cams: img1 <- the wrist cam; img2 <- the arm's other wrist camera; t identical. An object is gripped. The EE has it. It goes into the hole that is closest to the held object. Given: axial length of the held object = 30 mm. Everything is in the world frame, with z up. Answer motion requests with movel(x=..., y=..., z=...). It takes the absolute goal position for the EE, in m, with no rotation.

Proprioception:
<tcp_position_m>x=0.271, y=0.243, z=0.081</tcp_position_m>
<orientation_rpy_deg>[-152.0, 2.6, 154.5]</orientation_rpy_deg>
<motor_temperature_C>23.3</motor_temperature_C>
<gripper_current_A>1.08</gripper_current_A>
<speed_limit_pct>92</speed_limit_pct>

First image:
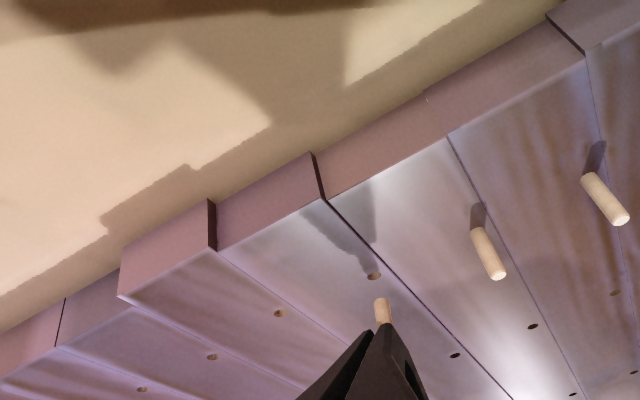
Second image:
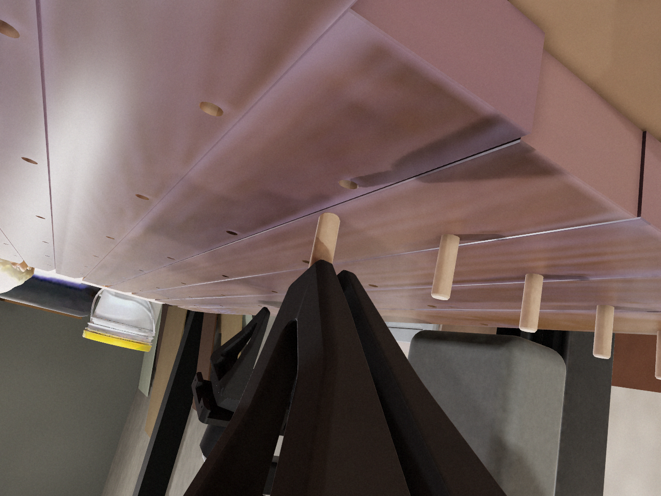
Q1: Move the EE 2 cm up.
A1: movel(x=0.271, y=0.243, z=0.101)
